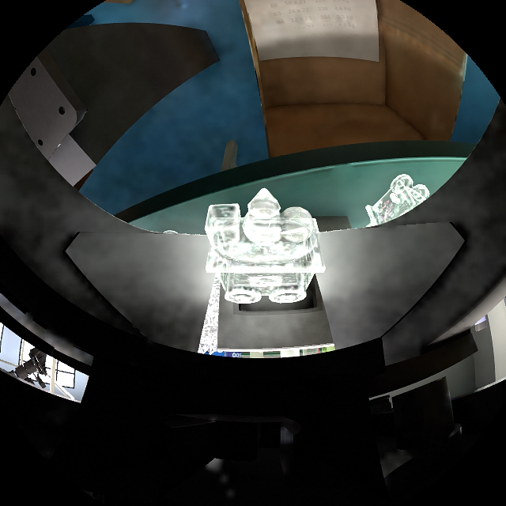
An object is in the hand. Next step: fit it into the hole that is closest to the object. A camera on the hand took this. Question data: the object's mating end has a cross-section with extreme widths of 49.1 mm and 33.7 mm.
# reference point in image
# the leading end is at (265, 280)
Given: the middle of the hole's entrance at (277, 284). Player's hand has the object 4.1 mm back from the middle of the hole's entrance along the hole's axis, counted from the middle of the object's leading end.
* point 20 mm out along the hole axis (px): (278, 272)
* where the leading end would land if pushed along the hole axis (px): (265, 282)
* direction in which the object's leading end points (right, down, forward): [0.08, 0.53, 0.85]
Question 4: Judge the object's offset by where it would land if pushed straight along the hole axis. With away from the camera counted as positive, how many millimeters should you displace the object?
-1 mm
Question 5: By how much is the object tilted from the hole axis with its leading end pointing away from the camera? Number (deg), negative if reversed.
-1.3
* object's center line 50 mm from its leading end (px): (262, 235)
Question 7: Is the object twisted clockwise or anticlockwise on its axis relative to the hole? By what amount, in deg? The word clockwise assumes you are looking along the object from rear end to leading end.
clockwise, 0.9 deg
